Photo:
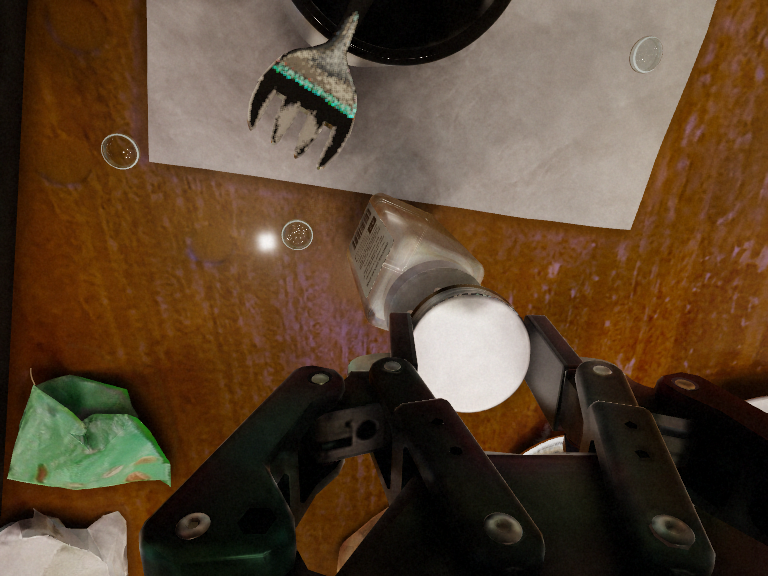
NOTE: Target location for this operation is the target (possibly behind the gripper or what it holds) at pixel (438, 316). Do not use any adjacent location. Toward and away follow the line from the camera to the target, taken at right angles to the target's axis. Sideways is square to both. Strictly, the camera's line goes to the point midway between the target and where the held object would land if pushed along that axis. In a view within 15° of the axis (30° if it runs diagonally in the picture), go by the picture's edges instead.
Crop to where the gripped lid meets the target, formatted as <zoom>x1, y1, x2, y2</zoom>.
<zoom>290, 200, 550, 460</zoom>
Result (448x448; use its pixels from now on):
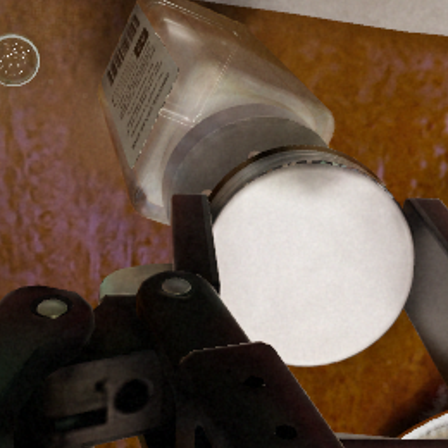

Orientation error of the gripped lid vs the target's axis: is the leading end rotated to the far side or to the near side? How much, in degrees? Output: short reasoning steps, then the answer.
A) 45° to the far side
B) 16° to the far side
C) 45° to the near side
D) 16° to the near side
Leading end at (297, 247)
10 mm back along its center line: (307, 262)
If it were straight, that would be at (314, 273)
The difference has a component of 11.7 px to the near side
At about 4.12 px/mm, that's 11.7 / 4.12 = 2.8 mm
Its back end leans asin(2.8 / 10) = 16° that way, so its leading end points to the far side
Answer: B

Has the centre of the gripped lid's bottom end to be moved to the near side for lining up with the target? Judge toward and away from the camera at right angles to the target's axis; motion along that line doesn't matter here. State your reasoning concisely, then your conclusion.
Leading end at (297, 247), target at (256, 201)
Gap along the axis ≈ 17.6 mm
Pushed straight on, it lands at (273, 208)
Its miss has a component of 15.1 px to the far side
Scale that way ≈ 3.76 px/mm
Offset = 15.1 / 3.76 = 4.0 mm
Answer: Yes

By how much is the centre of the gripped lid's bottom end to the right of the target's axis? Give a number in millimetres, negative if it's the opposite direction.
+2.3

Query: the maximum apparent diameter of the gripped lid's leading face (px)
212 px

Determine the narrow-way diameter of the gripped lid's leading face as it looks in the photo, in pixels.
201 px

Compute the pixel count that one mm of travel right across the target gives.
4.4

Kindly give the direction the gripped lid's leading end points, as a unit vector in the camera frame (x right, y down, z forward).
[-0.02, -0.17, 0.99]

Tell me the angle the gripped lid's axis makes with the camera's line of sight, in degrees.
19°
